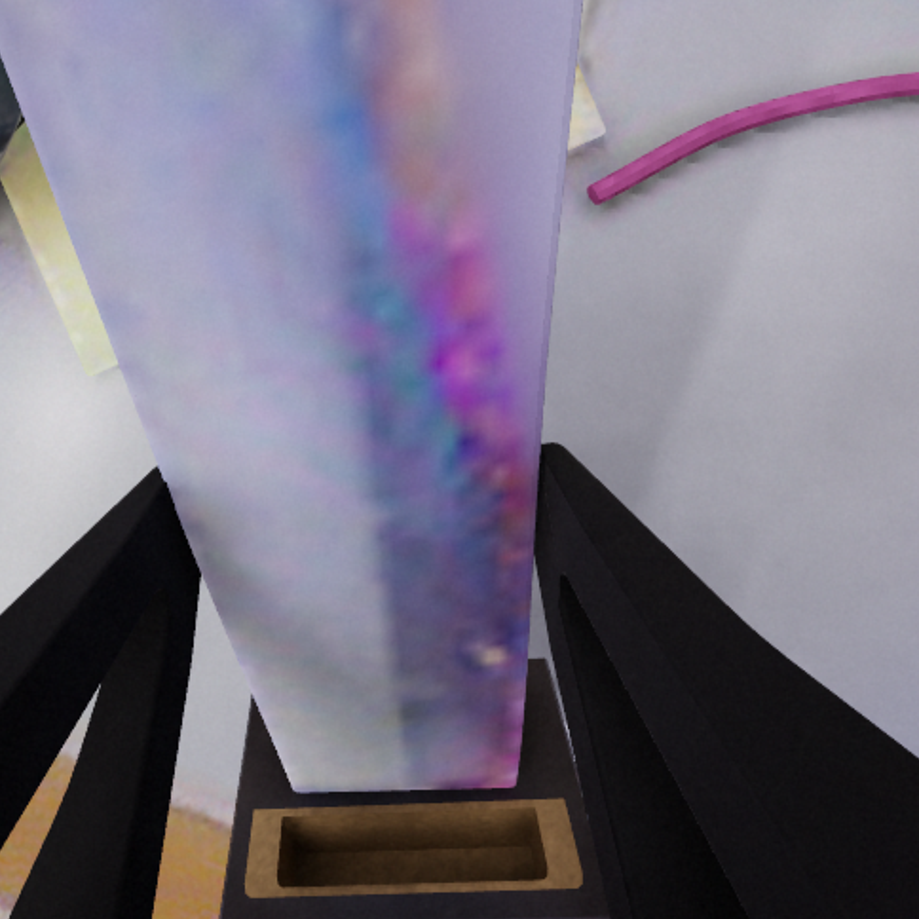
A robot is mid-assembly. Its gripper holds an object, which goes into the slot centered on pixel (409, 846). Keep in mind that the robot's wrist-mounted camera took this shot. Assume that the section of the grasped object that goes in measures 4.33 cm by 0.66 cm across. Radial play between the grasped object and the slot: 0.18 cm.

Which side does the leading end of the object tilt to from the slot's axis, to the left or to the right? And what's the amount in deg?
1° left
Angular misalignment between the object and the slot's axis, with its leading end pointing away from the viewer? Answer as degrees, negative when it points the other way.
0
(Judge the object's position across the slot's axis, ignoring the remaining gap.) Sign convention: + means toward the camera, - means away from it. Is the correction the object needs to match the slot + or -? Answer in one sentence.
The correction is +.
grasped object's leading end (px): [402, 772]
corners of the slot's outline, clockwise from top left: [282, 816], [535, 807], [550, 879], [275, 887]
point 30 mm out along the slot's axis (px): [398, 765]
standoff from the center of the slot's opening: 1 mm
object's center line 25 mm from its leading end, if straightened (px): [394, 703]
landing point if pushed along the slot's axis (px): [403, 775]
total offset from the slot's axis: 11 mm
